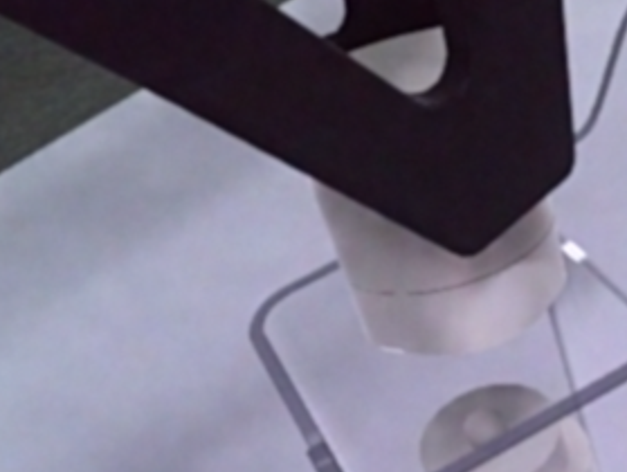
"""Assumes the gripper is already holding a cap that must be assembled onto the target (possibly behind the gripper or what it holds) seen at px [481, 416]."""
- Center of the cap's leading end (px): [464, 299]
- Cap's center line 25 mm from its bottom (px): [401, 82]
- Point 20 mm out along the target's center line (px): [435, 297]
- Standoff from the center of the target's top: 17.6 mm
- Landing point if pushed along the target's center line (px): [502, 403]
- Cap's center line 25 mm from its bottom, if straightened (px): [393, 103]
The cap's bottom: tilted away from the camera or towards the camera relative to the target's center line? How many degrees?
Towards, 10 degrees
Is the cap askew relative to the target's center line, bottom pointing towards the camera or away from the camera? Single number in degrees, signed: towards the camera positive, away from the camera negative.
10
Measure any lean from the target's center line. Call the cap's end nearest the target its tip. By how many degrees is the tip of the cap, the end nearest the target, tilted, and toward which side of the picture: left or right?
3° to the left
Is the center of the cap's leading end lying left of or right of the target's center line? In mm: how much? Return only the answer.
Right, 3.1 mm
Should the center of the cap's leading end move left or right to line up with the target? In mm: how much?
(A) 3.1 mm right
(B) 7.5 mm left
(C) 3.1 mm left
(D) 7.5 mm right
C
